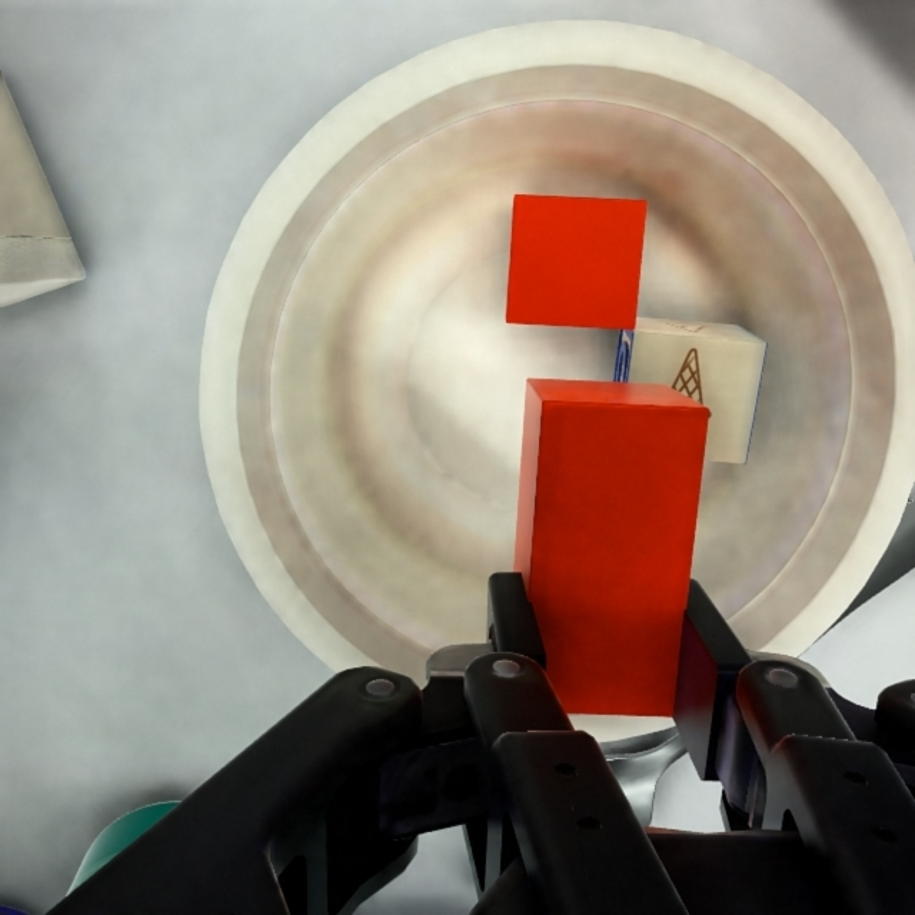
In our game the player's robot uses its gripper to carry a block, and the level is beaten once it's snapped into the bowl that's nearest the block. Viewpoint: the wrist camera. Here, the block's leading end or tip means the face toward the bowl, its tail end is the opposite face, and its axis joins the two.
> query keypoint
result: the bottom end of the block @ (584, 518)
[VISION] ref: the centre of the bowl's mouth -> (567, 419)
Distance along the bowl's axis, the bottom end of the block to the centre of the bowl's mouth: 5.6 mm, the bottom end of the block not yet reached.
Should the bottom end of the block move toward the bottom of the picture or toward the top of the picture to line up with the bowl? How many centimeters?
2.02 cm up

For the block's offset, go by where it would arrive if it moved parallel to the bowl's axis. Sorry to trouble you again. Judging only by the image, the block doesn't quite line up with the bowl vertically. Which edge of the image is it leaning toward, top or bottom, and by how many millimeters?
Bottom, 20.2 mm

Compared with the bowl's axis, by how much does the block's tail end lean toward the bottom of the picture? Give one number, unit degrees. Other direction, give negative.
0

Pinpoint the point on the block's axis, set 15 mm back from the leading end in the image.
(597, 541)

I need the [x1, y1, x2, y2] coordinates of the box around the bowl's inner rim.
[236, 67, 895, 715]

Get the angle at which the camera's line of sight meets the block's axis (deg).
20

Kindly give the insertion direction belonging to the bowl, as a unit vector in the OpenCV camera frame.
[-0.02, -0.23, 0.97]

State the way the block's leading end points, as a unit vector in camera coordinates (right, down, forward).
[-0.02, -0.23, 0.97]

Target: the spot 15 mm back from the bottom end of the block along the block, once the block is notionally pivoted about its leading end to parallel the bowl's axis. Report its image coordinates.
(597, 541)

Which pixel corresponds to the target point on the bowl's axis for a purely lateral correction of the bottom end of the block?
(571, 424)

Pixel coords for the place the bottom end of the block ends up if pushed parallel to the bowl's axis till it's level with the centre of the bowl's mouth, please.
(580, 510)

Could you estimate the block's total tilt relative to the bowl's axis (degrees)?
0
